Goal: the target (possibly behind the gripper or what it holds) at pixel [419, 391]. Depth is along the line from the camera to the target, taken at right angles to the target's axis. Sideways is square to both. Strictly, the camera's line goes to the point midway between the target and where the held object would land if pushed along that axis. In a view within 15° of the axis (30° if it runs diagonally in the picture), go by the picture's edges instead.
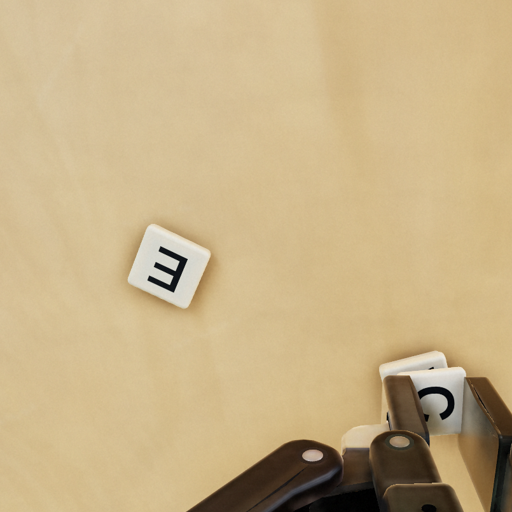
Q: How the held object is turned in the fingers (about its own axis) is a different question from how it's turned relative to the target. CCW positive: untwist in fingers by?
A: -6°
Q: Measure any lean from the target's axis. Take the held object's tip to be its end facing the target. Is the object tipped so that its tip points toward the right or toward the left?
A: Its tip points toward the left.
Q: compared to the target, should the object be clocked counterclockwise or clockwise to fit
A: counterclockwise
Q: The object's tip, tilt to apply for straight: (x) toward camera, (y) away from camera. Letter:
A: x
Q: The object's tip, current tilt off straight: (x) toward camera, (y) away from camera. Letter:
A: y
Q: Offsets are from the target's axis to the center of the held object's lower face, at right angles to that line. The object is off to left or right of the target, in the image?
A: Right
